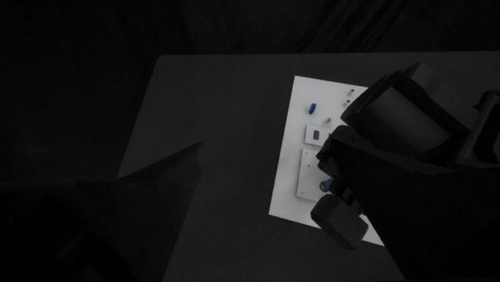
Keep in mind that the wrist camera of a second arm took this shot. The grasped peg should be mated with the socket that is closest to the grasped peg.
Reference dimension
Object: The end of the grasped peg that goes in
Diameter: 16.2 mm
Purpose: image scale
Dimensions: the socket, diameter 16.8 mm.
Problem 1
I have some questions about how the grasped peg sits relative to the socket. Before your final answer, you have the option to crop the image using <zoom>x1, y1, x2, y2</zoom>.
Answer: <zoom>260, 130, 360, 230</zoom>
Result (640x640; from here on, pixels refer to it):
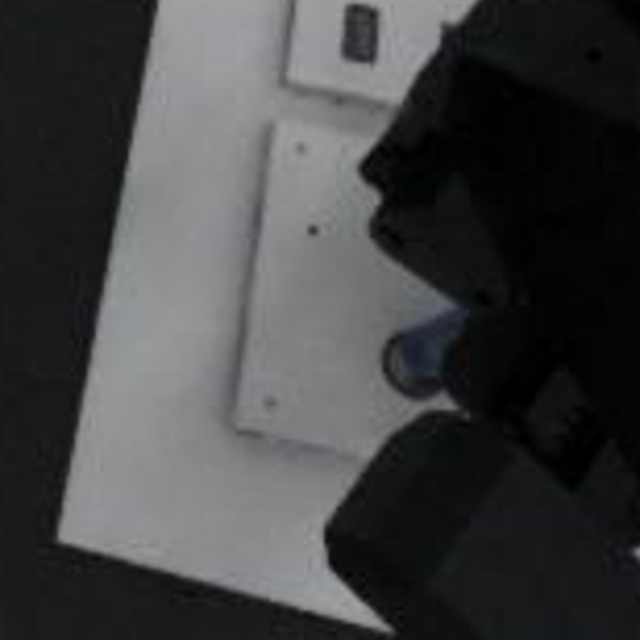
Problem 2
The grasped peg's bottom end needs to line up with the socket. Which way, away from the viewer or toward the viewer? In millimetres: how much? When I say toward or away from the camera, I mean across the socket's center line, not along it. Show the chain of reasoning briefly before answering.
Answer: Leading end at [424, 350], socket at [415, 365]
Gap along the axis ≈ 5.7 mm
Pushed straight in, it lands at [417, 353]
Its miss has a component of 8.1 px away from the viewer
Scale that way ≈ 2.9 px/mm
Offset = 8.1 / 2.9 = 2.8 mm
So: 2.8 mm toward
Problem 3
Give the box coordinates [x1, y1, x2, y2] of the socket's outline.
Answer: [388, 338, 441, 392]
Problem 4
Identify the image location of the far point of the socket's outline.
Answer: [438, 356]
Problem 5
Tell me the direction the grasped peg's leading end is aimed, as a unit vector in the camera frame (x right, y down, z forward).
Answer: [0.04, 0.41, 0.91]
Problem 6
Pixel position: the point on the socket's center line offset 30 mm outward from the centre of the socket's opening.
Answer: [453, 351]
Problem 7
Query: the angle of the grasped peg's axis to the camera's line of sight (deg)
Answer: 24
